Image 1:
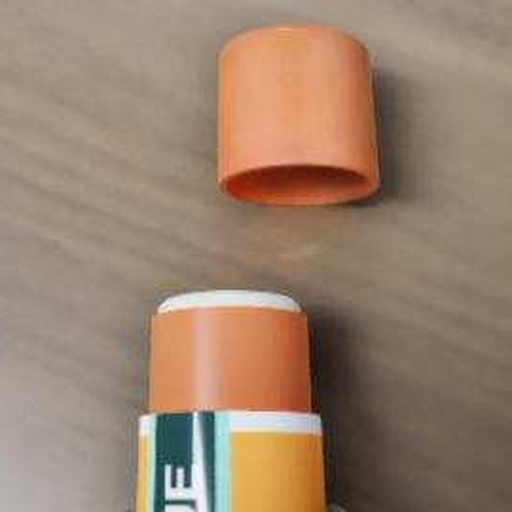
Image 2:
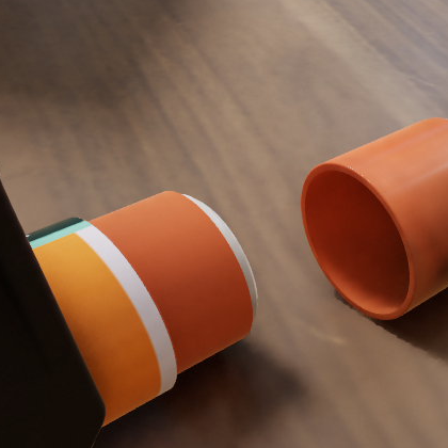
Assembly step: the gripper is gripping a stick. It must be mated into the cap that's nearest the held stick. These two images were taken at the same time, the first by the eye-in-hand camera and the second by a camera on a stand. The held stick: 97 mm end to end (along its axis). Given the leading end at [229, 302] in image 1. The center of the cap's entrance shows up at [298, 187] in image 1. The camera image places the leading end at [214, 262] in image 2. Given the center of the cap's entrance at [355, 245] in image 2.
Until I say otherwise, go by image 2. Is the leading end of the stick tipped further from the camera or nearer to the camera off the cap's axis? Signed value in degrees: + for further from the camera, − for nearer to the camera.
1

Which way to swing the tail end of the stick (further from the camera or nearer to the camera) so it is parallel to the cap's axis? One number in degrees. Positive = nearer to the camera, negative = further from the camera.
-1
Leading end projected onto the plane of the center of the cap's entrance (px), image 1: [229, 187]
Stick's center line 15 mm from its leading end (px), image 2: [129, 302]

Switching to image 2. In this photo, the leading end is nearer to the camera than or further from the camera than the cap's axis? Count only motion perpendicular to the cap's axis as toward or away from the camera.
Further

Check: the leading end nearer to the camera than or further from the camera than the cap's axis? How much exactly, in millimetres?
9.1 mm further
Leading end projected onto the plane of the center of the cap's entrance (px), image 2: [308, 217]
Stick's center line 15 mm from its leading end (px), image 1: [230, 405]
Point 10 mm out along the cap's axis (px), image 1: [300, 247]
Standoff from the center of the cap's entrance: 18.8 mm

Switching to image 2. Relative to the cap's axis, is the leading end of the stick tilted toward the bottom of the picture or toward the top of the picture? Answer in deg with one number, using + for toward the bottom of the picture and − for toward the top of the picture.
0

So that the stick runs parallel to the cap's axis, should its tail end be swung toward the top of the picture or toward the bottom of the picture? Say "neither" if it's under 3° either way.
neither
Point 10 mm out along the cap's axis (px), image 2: [307, 270]

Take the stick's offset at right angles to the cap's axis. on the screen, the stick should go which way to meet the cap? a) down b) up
a

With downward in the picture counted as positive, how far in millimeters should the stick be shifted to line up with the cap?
+7.4 mm

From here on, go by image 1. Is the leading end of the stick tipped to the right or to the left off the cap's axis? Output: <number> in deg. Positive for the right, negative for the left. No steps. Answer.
-1
